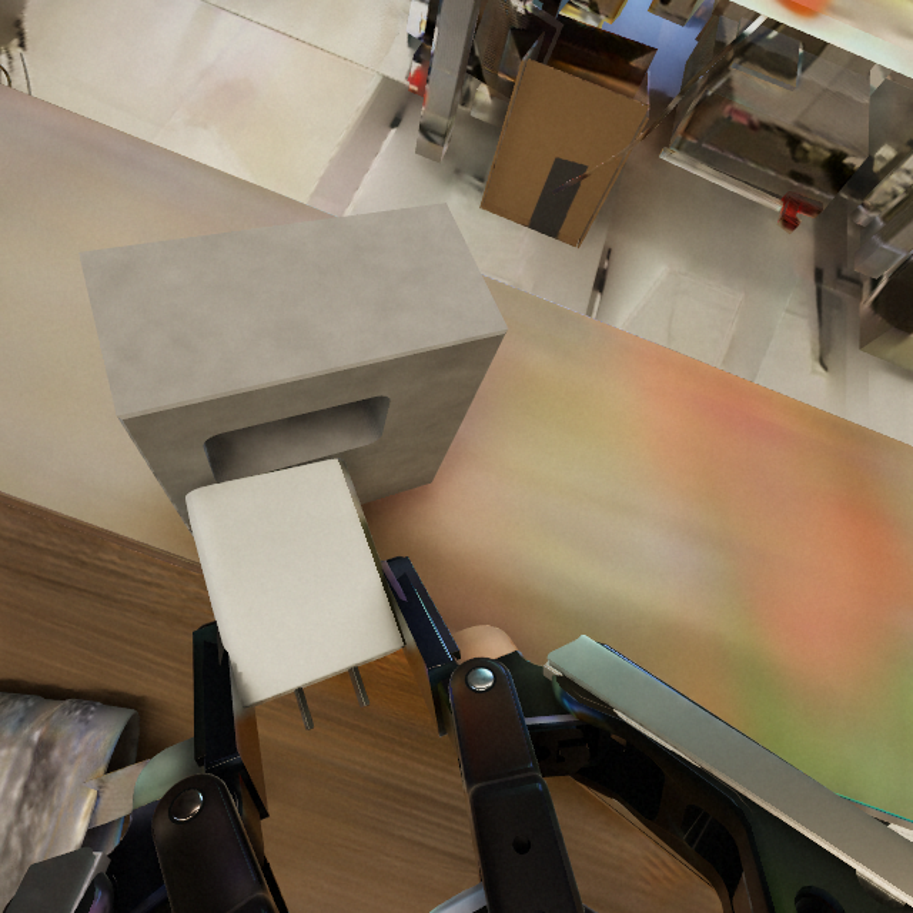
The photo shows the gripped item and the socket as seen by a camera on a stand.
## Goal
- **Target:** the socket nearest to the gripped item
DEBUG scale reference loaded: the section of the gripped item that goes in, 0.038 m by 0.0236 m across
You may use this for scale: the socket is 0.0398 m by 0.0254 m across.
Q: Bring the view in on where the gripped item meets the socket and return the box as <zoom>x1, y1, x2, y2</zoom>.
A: <zoom>0, 310, 570, 880</zoom>
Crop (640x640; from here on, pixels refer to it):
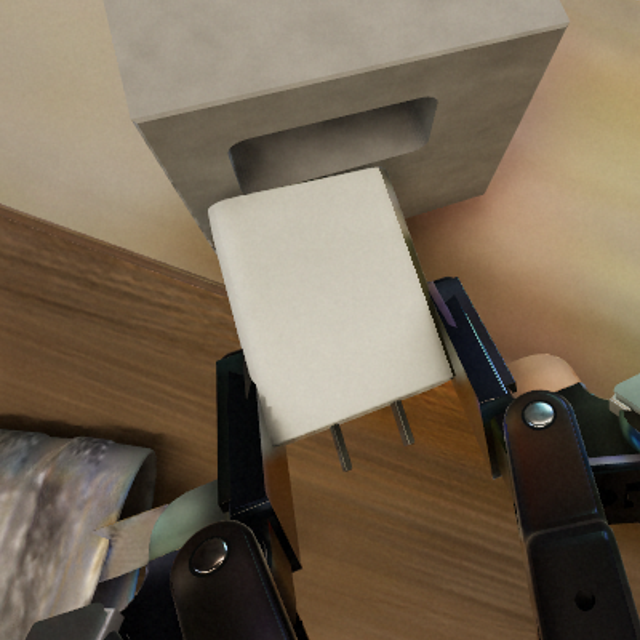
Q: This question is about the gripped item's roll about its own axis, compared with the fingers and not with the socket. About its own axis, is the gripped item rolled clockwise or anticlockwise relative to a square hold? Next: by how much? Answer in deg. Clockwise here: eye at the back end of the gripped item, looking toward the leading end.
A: 9° clockwise
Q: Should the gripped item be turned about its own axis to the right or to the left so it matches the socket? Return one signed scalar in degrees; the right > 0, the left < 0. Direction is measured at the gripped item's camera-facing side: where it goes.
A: -6
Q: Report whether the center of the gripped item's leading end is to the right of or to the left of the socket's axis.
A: left
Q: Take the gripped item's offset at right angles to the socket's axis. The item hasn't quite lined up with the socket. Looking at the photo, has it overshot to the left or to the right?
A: It has overshot to the left.
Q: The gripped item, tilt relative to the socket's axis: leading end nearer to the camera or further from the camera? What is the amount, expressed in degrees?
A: 1° nearer
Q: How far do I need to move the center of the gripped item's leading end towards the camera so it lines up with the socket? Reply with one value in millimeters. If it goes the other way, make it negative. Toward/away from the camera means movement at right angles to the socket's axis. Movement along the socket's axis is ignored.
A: 21.3
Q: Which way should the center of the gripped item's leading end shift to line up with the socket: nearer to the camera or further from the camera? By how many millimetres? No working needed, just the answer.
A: 21.3 mm nearer
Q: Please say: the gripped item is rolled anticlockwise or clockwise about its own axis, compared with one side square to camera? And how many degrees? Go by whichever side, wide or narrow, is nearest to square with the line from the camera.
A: 8° clockwise
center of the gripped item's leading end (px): (299, 200)
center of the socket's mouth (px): (338, 146)
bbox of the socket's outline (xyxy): [223, 91, 440, 197]
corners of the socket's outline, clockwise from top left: (223, 144), (440, 91), (426, 147), (243, 197)
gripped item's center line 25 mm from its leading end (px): (331, 306)
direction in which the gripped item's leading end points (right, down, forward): [-0.36, -0.89, 0.28]
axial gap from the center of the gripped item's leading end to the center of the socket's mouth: 0.3 mm
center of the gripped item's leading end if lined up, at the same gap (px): (339, 148)
